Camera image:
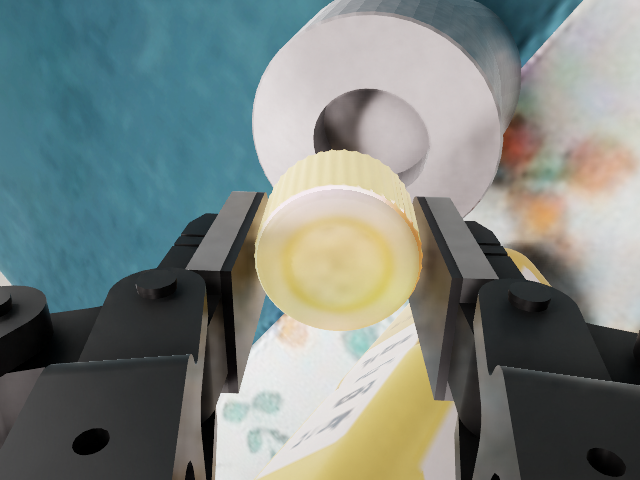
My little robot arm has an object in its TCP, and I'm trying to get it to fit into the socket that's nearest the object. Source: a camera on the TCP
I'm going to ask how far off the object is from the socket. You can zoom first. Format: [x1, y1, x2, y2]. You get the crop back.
[180, 20, 540, 380]
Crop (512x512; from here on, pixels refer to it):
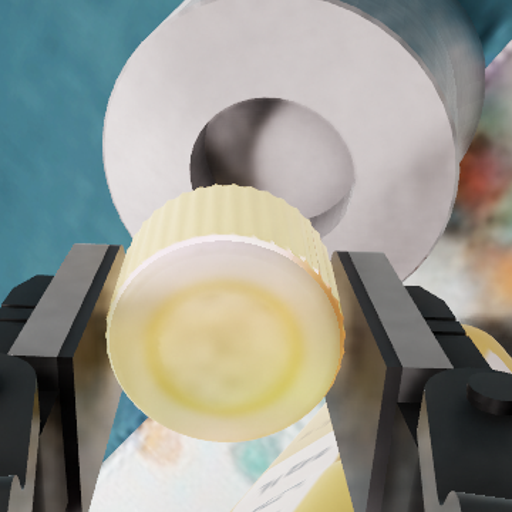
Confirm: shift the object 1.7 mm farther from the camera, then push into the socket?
Not yet. Swing the object's tail end 8° left and 13° farther from the camera, pivoting on its leading end. Then make that move, and slide it straight in.
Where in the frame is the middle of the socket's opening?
[270, 179]
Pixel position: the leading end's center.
[226, 284]
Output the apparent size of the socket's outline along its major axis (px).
167 px
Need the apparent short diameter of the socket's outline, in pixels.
150 px
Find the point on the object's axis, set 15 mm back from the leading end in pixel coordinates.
[224, 333]
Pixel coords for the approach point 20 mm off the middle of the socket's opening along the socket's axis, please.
[248, 232]
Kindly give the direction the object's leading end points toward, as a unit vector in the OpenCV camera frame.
[0.06, -0.45, 0.89]
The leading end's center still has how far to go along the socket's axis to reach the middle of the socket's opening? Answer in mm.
38.1 mm
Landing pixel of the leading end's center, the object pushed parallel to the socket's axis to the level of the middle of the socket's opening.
[272, 171]
